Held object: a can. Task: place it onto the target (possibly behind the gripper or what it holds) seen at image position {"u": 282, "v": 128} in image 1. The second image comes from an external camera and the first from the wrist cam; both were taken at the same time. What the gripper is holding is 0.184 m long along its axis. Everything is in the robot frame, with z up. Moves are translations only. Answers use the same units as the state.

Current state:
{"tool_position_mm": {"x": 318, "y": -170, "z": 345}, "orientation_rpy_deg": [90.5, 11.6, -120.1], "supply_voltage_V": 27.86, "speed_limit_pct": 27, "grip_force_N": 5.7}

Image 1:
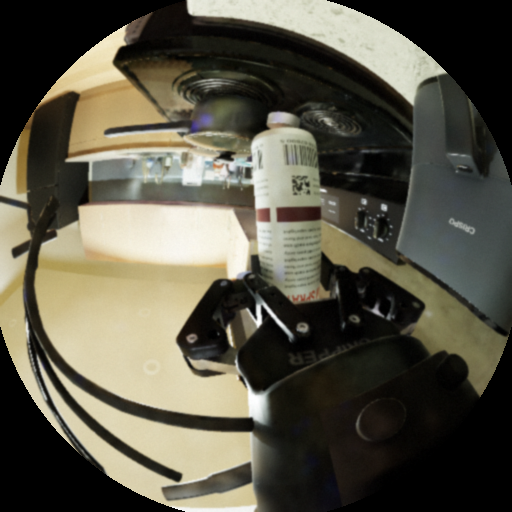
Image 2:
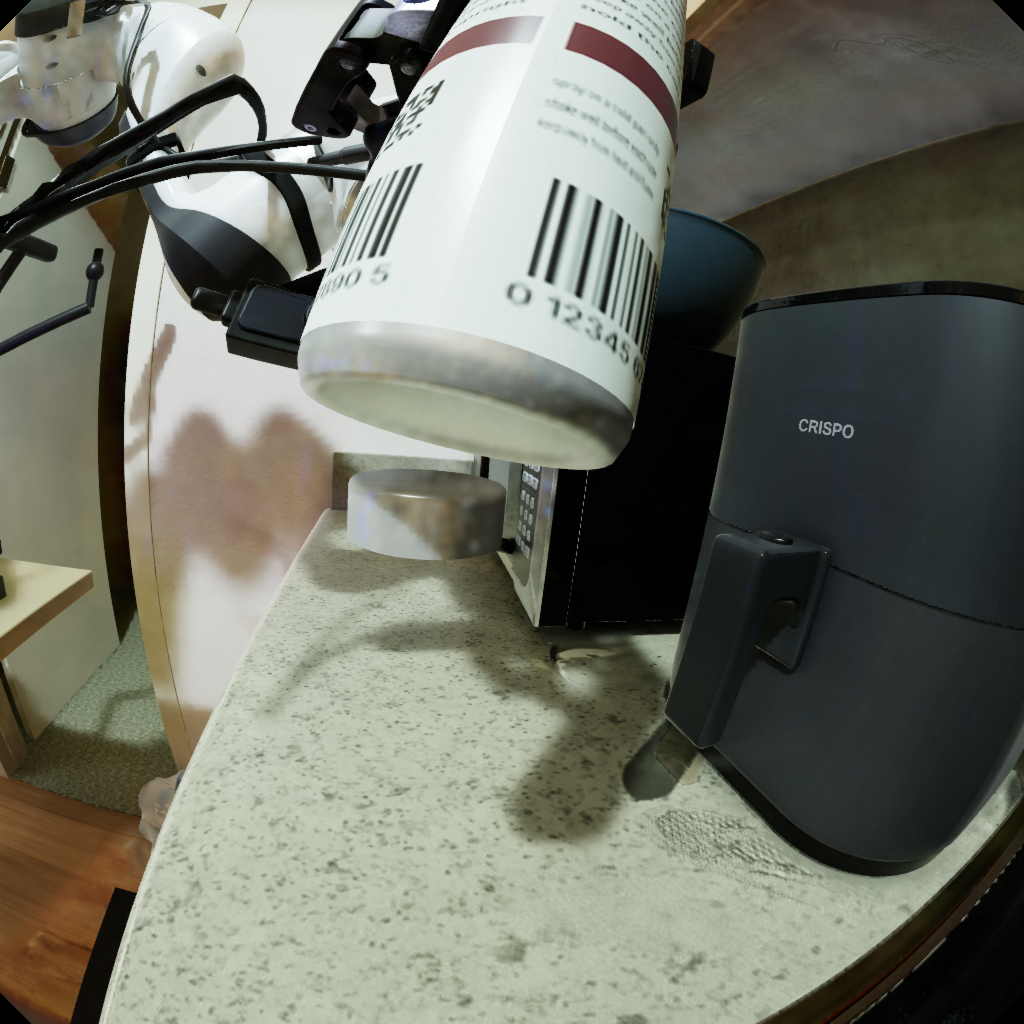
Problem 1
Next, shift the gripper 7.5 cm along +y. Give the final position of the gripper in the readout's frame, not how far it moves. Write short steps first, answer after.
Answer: Now at {"x": 318, "y": -170, "z": 345}
Move by {"x": 0, "y": 75, "z": 0}
x: 318 + 0 = 318
y: -170 + 75 = -95
z: 345 + 0 = 345
Final answer: {"x": 318, "y": -95, "z": 345}
